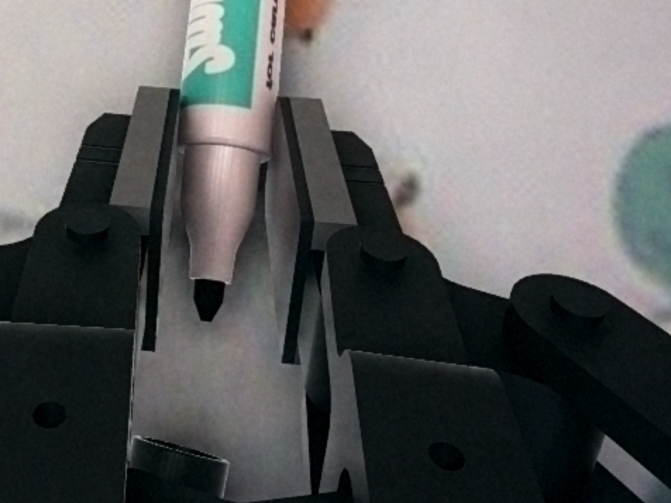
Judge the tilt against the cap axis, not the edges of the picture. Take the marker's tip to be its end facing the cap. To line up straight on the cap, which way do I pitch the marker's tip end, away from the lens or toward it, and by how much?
Toward the lens, 3.6°
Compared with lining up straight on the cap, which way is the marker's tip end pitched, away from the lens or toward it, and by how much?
Away from the lens, 3.6°
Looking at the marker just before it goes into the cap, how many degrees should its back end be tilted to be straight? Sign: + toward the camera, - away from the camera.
-3.6°
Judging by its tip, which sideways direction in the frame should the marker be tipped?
Left
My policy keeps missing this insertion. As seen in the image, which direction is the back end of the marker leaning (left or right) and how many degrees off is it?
Left, 5.9 degrees
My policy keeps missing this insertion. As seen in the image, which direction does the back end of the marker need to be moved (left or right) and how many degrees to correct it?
Right, 5.9 degrees
